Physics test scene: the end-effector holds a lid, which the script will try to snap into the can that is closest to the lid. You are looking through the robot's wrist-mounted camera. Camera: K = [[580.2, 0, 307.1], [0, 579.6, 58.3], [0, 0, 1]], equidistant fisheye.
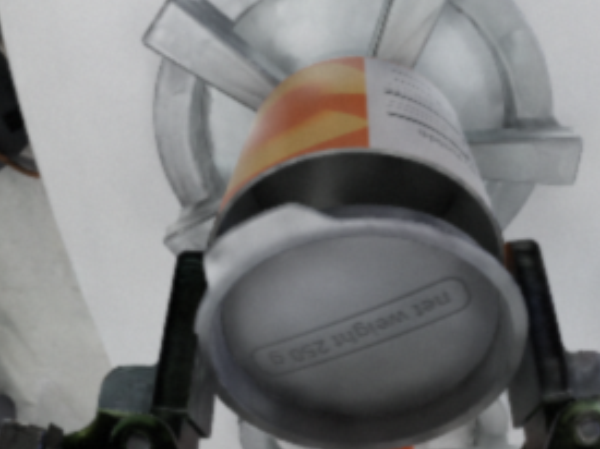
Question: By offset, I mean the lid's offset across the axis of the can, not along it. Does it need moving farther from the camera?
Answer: No.
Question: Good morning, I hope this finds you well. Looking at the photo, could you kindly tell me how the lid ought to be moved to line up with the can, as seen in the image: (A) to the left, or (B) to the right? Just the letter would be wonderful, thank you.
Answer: A
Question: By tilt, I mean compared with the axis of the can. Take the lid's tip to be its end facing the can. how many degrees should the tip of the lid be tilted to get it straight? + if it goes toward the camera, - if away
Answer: +2°
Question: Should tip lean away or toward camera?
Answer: toward
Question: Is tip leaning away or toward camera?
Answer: away
